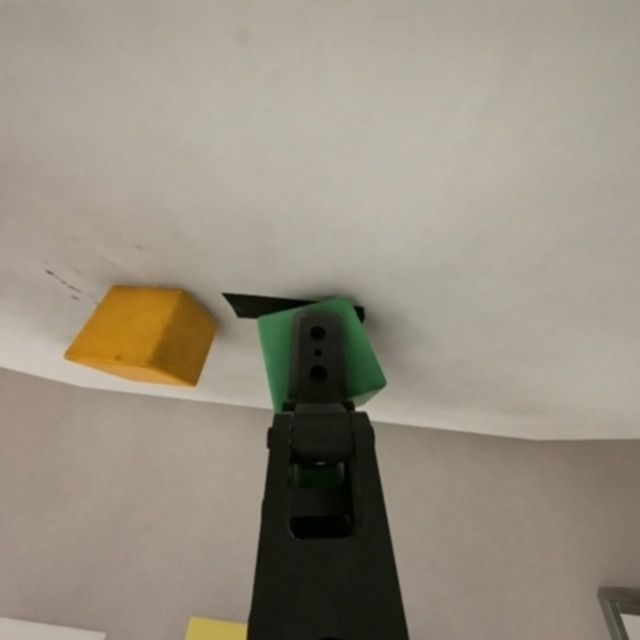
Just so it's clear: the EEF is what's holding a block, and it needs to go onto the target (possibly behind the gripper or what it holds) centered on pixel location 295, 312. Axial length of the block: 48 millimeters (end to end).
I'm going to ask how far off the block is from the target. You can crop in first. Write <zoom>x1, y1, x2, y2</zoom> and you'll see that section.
<zoom>150, 90, 500, 440</zoom>
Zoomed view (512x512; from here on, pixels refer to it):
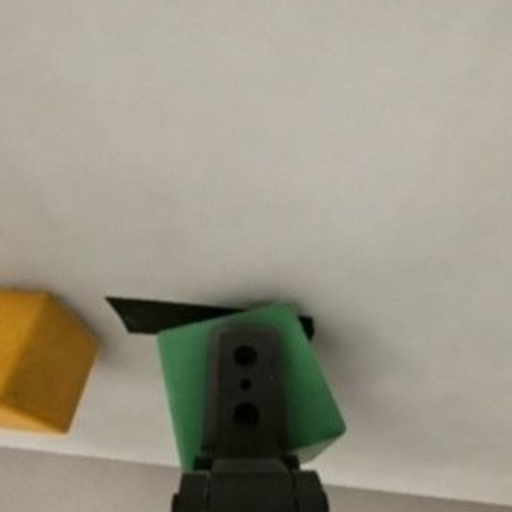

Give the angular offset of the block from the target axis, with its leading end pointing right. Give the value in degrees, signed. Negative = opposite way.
-23

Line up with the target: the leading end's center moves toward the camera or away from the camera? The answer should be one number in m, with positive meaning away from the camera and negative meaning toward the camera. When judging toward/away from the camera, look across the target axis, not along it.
0.0068

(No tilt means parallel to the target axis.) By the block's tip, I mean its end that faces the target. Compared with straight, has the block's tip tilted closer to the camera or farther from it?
Farther from the camera.

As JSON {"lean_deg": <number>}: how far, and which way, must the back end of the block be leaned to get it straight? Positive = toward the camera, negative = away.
{"lean_deg": -4}

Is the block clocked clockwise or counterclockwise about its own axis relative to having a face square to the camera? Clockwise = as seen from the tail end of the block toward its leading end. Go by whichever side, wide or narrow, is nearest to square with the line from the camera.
clockwise
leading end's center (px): (226, 347)
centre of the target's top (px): (213, 325)
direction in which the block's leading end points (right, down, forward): [-0.29, -0.83, 0.47]
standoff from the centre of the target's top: 0.0126 m
